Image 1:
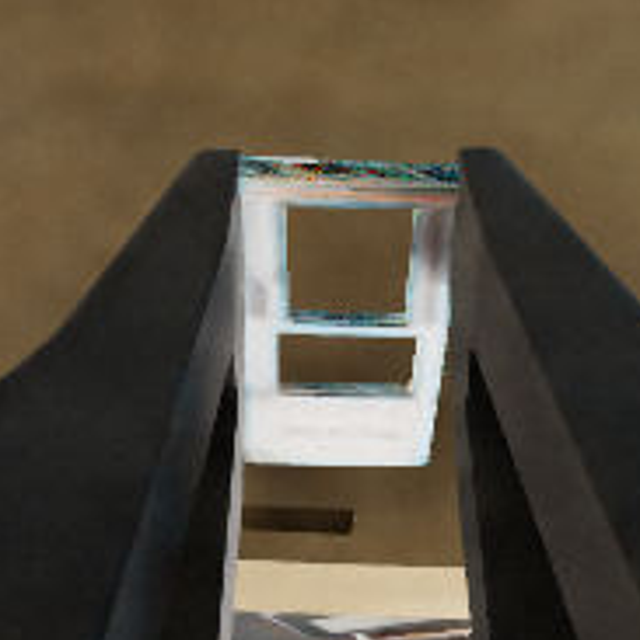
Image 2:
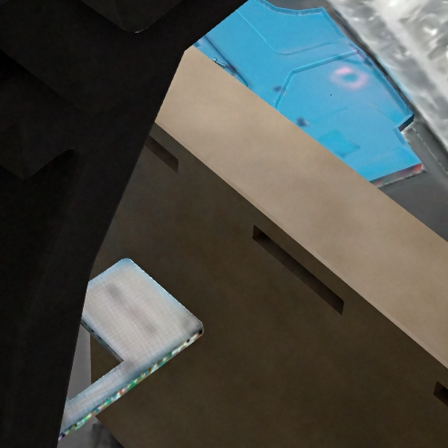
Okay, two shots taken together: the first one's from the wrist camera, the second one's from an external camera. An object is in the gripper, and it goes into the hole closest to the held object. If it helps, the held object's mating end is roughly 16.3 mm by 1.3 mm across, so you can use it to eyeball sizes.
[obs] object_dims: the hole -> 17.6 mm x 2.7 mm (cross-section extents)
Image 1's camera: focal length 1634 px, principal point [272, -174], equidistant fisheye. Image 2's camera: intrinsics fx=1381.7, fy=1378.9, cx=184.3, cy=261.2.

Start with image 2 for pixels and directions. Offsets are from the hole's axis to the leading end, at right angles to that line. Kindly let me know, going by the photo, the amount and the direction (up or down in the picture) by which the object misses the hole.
Up, 5.5 mm
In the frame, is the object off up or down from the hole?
up
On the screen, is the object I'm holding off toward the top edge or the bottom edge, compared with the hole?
top
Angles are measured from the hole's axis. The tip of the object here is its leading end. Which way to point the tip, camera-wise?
Away from the camera.
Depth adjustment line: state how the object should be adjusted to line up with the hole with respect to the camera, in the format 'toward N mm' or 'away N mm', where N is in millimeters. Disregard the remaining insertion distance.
toward 3.1 mm
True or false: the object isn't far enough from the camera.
False
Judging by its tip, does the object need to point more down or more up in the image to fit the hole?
down
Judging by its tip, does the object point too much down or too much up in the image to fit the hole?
up
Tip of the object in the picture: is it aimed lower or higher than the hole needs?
higher
